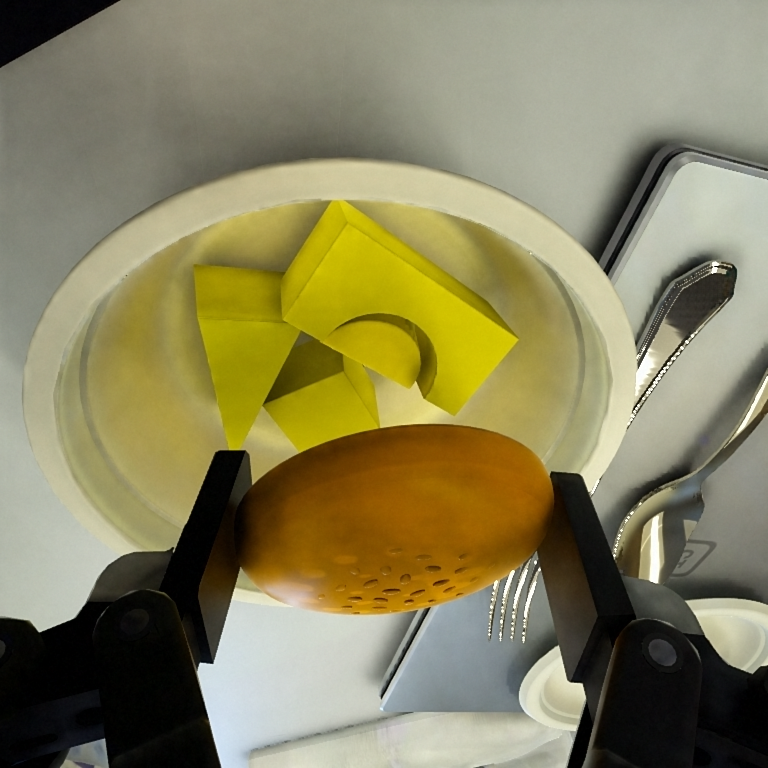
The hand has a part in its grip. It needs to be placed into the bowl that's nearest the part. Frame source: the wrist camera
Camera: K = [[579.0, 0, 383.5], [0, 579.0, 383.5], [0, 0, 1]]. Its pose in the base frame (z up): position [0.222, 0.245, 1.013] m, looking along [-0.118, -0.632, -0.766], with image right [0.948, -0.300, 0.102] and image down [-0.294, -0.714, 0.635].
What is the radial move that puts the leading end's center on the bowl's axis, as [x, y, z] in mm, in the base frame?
[-11.1, -4.2, 0.0]
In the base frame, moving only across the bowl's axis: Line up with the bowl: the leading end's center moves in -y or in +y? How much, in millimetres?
4.2 mm -y
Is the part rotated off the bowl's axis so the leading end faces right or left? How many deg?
1 degree left
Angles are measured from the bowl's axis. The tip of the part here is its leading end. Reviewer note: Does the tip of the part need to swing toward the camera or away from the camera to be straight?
The tip needs to swing 11° away from the camera.
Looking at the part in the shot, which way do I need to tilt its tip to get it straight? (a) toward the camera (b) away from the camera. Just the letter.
b
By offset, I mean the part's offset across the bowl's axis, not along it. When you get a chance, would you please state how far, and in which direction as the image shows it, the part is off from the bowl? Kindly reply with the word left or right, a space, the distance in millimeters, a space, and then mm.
right 9.7 mm
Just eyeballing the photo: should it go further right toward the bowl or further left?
It should go further left.
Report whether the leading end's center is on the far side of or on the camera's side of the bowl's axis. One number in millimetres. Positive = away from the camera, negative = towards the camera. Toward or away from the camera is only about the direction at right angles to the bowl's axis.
-6.9
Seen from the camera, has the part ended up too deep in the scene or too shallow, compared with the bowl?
Too shallow
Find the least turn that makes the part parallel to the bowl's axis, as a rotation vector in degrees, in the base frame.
[-11, 1, 0]
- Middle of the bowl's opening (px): [346, 454]
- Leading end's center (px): [392, 511]
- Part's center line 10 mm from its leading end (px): [398, 553]
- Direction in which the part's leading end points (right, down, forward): [-0.13, -0.77, 0.62]
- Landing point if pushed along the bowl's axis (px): [380, 432]
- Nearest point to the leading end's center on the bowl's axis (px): [352, 534]
